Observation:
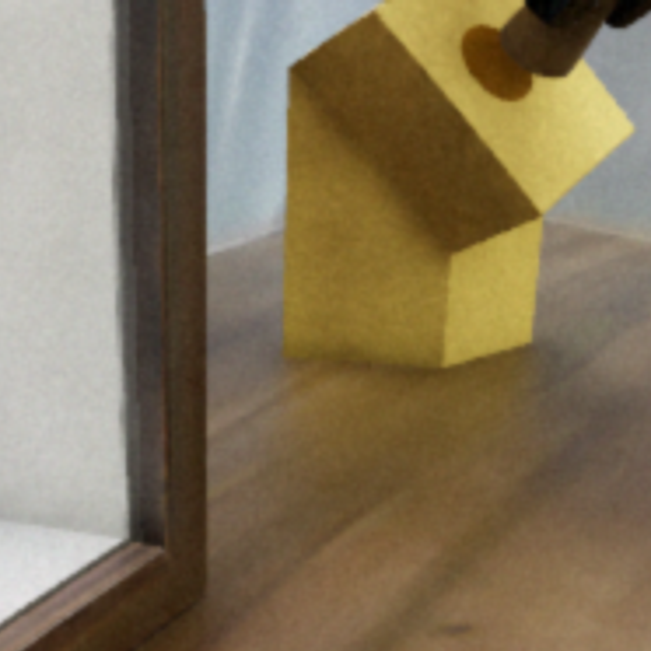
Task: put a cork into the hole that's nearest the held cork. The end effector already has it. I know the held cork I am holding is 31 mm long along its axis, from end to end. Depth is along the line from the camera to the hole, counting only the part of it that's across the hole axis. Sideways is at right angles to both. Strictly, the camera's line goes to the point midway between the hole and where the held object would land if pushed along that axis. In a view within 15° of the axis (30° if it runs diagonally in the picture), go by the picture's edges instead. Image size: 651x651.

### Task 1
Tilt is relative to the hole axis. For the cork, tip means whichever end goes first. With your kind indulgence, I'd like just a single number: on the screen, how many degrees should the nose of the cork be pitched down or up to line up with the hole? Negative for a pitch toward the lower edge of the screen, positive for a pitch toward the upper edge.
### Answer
+18°
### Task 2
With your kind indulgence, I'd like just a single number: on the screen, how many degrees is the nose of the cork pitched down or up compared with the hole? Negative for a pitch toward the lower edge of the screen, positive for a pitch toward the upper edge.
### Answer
-18°
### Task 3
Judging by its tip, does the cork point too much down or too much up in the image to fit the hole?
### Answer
down
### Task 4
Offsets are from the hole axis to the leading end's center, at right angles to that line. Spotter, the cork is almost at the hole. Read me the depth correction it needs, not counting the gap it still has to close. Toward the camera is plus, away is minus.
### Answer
+4 mm
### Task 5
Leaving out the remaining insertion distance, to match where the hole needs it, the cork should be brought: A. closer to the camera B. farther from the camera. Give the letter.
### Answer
A
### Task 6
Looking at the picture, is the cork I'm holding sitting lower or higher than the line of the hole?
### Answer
lower
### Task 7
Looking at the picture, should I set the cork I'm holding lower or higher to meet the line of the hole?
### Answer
higher
